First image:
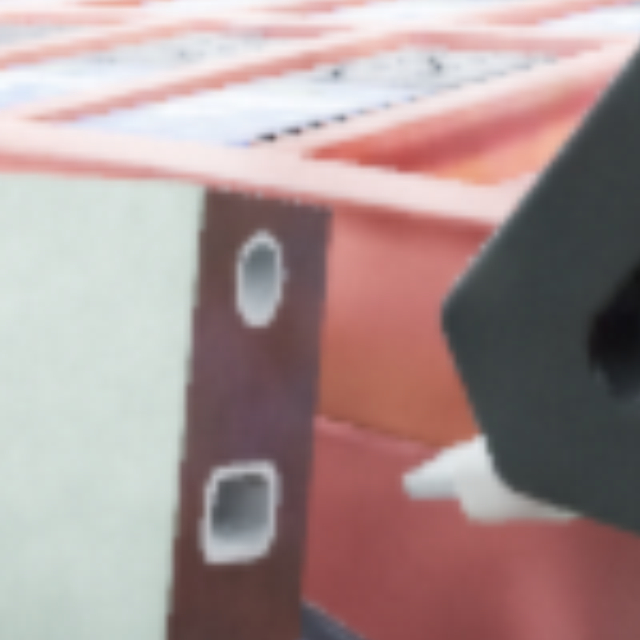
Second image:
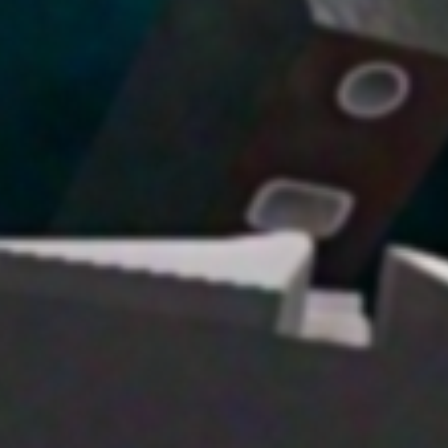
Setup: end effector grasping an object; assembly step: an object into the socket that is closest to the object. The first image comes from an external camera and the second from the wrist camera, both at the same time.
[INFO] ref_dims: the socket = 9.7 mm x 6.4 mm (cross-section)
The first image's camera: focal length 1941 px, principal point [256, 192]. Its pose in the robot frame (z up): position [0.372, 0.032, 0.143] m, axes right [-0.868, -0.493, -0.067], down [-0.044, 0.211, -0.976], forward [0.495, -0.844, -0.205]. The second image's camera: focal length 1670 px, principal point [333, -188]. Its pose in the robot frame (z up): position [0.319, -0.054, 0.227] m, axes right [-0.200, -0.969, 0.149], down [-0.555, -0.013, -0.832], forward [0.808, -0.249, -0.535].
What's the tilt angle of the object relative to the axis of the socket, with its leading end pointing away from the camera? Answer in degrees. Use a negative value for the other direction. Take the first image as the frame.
20
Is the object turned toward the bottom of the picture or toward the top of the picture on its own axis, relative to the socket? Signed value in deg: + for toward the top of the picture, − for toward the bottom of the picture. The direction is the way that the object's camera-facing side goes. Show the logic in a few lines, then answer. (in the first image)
Across its leading end, its midline runs from [426, 461] to [433, 482]
Matched to the socket, that would run from [429, 460] to [430, 483]
So it's rolled about 22° toward the bottom of the picture
Answer: -22
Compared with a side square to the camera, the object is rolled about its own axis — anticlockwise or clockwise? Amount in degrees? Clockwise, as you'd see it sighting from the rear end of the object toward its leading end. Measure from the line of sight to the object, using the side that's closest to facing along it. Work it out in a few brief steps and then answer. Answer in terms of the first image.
Across its leading end, its midline runs from [426, 461] to [433, 482]
Square to the camera, that would run from [429, 460] to [430, 483]
So it's rolled about 22° anticlockwise
Answer: 22° anticlockwise
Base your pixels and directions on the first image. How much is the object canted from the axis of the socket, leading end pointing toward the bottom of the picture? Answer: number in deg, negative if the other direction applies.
6
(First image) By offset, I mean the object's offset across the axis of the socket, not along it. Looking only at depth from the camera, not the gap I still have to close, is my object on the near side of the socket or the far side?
It's on the near side.
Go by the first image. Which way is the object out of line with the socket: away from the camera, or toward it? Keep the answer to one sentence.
It is out of line toward the camera.
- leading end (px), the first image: [430, 472]
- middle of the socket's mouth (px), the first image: [240, 512]
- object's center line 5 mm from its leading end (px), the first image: [478, 470]
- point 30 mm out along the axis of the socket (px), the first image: [582, 562]
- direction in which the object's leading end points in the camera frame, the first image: [-0.67, 0.13, 0.73]
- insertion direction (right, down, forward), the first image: [-0.87, -0.04, 0.50]
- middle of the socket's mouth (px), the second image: [299, 209]
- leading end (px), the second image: [328, 296]
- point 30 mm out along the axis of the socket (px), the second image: [353, 428]
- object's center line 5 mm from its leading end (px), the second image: [326, 325]
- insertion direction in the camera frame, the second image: [-0.20, -0.55, 0.81]
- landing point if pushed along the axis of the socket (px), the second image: [297, 172]
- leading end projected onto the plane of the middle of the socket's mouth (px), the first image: [228, 446]
